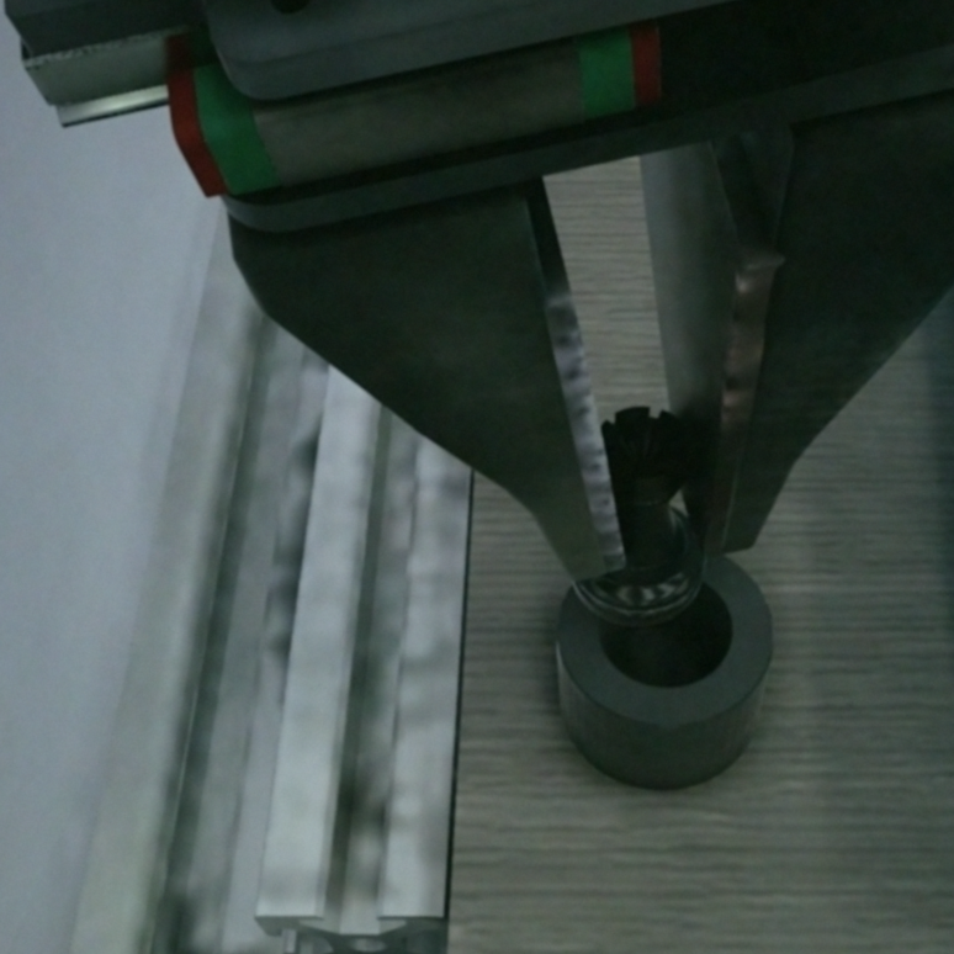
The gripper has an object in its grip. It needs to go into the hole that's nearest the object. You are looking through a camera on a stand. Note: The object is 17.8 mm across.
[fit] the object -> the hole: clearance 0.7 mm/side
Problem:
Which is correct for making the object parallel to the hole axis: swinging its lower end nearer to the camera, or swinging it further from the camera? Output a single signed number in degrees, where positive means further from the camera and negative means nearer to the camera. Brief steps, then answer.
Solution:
If it were straight, the object would be seen about 32° from end-on
It's seen about 34° from end-on
Its top leans 34 - 32 = 2° further from the camera, so its lower end points nearer to the camera
Answer: 2
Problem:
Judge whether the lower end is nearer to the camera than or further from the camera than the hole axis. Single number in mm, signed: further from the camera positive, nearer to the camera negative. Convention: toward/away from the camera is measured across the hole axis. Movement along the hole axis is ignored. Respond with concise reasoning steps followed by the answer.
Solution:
Lower end at [636, 573], hole at [665, 627]
Gap along the axis ≈ 16.6 mm
Pushed straight in, it lands at [633, 635]
Its miss has a component of 9.4 px nearer to the camera
Scale that way ≈ 6.08 px/mm
Offset = 9.4 / 6.08 = 1.5 mm
Answer: -1.5
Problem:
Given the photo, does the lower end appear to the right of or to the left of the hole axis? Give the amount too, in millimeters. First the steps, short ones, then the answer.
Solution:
Lower end at [636, 573], hole at [665, 627]
Gap along the axis ≈ 16.6 mm
Pushed straight in, it lands at [633, 635]
Its miss has a component of 30.9 px to the left
Scale that way ≈ 7.01 px/mm
Offset = 30.9 / 7.01 = 4.4 mm
Answer: 4.4 mm left
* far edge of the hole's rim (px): [668, 570]
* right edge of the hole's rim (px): [732, 631]
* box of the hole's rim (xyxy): [598, 570, 732, 687]
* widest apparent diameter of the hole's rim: 135 px
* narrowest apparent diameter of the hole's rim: 116 px
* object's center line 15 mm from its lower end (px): [639, 505]
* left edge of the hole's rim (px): [598, 623]
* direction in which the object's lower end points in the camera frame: [0.02, 0.56, 0.83]
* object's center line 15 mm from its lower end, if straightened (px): [638, 508]
